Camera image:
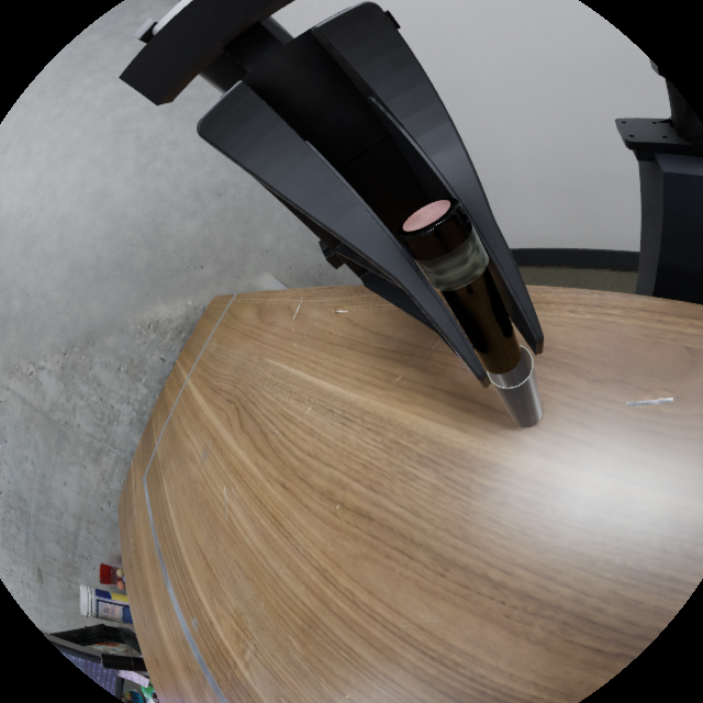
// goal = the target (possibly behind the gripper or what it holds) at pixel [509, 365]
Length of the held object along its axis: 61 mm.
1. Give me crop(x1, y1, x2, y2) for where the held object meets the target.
crop(400, 250, 600, 450)
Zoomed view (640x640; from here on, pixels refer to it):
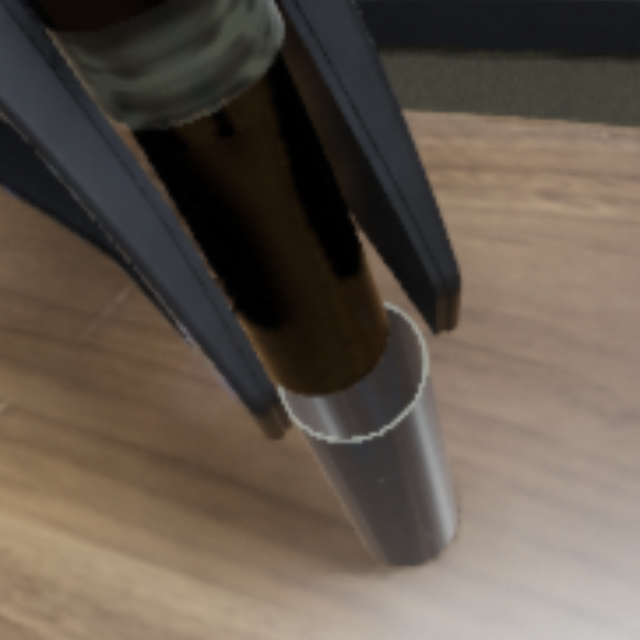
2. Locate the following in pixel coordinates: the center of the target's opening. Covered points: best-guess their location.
(351, 367)
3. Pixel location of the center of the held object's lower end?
(326, 341)
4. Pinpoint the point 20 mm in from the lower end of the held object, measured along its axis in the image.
(273, 224)
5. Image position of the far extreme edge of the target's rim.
(325, 308)
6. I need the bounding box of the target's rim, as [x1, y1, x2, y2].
[281, 300, 422, 437]
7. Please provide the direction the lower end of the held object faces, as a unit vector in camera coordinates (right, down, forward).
[0.61, 0.61, 0.51]
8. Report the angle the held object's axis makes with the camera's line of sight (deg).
41
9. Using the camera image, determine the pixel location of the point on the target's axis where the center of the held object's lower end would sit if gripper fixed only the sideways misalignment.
(345, 352)
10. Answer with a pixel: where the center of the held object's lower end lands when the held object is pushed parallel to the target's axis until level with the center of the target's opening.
(333, 356)
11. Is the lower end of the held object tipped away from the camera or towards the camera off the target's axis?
Towards
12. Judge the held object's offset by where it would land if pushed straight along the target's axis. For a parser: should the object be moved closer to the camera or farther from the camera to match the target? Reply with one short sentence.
It should be moved closer to the camera.
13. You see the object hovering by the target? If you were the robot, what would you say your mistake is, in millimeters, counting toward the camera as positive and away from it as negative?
-2 mm
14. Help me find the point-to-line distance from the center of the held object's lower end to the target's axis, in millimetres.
3
